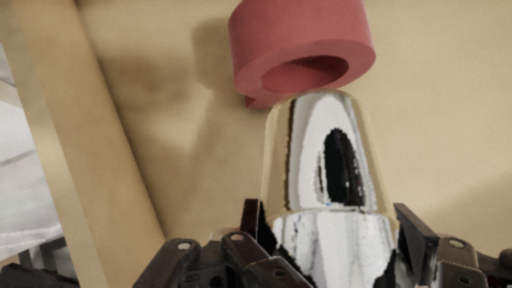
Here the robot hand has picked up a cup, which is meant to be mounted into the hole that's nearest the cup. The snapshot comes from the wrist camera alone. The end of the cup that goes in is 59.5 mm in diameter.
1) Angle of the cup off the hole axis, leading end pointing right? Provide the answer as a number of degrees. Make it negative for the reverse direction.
4

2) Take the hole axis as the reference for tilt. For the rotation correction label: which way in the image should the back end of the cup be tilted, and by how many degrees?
Right, 4°

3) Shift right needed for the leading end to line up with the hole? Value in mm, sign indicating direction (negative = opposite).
-3.1

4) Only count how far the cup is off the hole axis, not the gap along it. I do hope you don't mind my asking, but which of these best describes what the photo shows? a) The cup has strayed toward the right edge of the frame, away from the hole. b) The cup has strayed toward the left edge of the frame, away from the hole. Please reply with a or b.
a

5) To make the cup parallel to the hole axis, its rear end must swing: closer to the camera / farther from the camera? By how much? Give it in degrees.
Farther, 22°

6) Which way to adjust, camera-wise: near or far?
Far.

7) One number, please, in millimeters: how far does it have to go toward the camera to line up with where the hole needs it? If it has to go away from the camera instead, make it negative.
-20.2 mm
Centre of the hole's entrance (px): (303, 76)
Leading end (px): (315, 116)
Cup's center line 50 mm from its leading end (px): (322, 196)
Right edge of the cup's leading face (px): (362, 110)
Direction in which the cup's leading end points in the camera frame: [0.03, -0.85, 0.52]
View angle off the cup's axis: 54°
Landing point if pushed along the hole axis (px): (306, 63)
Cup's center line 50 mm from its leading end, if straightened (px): (329, 202)
